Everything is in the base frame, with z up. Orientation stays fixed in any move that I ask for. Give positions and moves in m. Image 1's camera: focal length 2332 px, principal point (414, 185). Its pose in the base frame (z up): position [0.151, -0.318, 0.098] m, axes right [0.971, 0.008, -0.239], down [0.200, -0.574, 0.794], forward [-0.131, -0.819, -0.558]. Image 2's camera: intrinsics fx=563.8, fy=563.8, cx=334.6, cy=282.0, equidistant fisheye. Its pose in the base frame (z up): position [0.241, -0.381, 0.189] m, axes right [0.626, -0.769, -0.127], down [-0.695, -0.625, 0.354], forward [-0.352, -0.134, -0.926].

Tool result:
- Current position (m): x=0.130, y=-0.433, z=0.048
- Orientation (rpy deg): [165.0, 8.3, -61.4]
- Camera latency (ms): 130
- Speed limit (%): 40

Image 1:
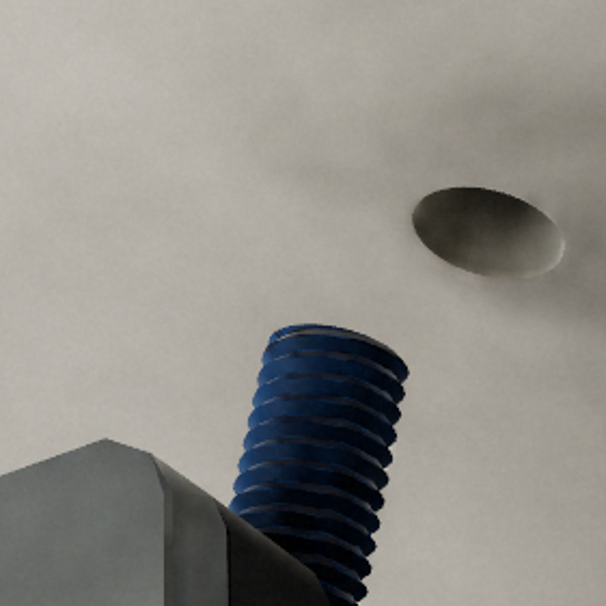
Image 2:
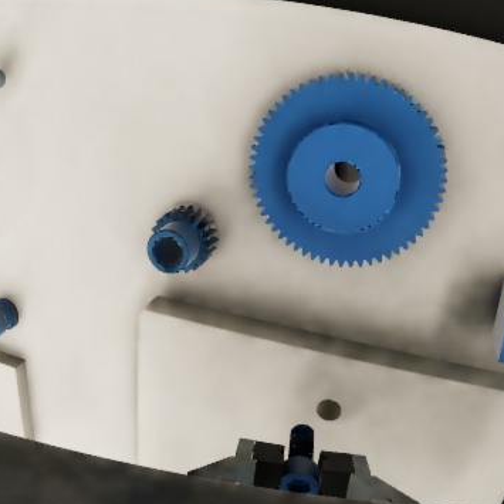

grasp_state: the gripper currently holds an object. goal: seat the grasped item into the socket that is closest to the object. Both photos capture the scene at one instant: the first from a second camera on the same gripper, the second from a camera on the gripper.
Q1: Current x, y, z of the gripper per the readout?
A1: x=0.130, y=-0.433, z=0.048

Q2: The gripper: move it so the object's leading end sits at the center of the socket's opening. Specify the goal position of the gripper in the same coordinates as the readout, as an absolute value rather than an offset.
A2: x=0.136, y=-0.438, z=0.035

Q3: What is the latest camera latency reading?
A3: 130 ms
